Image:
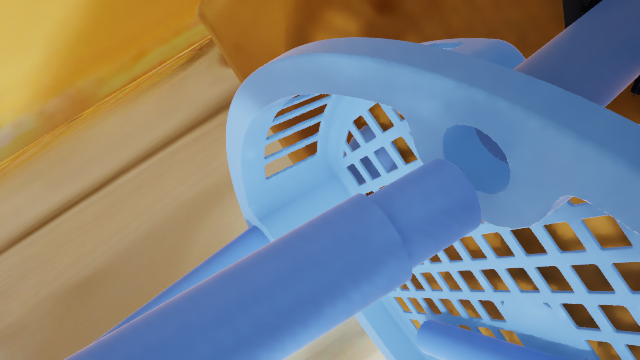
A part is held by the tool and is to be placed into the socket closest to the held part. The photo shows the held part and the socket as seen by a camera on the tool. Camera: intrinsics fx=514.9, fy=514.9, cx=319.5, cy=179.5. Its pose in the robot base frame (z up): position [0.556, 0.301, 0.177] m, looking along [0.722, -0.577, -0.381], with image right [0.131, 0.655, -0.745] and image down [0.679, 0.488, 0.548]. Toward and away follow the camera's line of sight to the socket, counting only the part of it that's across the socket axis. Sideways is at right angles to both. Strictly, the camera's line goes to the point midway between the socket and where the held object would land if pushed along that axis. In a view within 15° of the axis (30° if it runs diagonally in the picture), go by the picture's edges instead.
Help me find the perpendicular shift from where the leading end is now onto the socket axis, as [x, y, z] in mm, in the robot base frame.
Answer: [-0.9, -2.7, 0.0]
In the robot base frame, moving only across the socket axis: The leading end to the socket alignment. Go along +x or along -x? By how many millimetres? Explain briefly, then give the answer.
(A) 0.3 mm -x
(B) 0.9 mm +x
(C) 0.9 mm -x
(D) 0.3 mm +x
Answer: Move down in the image ≈ -2.8 mm, along [0.47, 0.89, 0.00]
Move farther from the camera ≈ 0.5 mm, along [0.89, -0.47, 0.00]
x: -2.8 × 0.47 + 0.5 × 0.89 = -0.9 mm
Final answer: C
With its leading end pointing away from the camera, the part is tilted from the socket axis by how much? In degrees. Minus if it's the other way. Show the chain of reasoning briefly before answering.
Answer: If it were straight, the part would be seen about 57° from end-on
It's seen about 64° from end-on
Its rear end leans 64 - 57 = 7° farther from the camera, so its leading end points closer to the camera
Final answer: -7
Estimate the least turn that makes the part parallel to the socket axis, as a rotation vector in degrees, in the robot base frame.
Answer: [-11, -2, 0]
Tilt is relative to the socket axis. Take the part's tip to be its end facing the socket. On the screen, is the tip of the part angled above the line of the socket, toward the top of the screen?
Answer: No
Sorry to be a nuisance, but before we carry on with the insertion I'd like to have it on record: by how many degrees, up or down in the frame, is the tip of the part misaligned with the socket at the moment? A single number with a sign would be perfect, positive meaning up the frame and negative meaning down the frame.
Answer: -9°
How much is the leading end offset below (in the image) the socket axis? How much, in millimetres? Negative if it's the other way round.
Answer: 2.8
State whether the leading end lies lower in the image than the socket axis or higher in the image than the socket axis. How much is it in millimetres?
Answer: lower, 2.8 mm
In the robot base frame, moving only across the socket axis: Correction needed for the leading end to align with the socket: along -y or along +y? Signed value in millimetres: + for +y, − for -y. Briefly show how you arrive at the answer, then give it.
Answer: Move down in the image ≈ -2.8 mm, along [0.47, 0.89, 0.00]
Move farther from the camera ≈ 0.5 mm, along [0.89, -0.47, 0.00]
y: -2.8 × 0.89 + 0.5 × -0.47 = -2.7 mm
Final answer: -2.7
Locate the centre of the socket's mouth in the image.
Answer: x=474, y=160
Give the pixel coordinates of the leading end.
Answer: x=456, y=192
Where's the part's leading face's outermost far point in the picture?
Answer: x=443, y=203
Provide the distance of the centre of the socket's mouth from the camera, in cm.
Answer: 12.4 cm
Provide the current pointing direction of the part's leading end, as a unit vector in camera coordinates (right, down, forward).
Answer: [0.85, -0.47, 0.24]
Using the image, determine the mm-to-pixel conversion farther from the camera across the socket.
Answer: 2.7
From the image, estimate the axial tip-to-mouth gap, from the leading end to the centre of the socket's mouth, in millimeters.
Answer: 9.9 mm
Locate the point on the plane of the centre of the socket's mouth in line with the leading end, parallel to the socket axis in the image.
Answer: x=484, y=168
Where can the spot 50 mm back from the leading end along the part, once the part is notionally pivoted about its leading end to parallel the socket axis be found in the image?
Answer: x=281, y=343
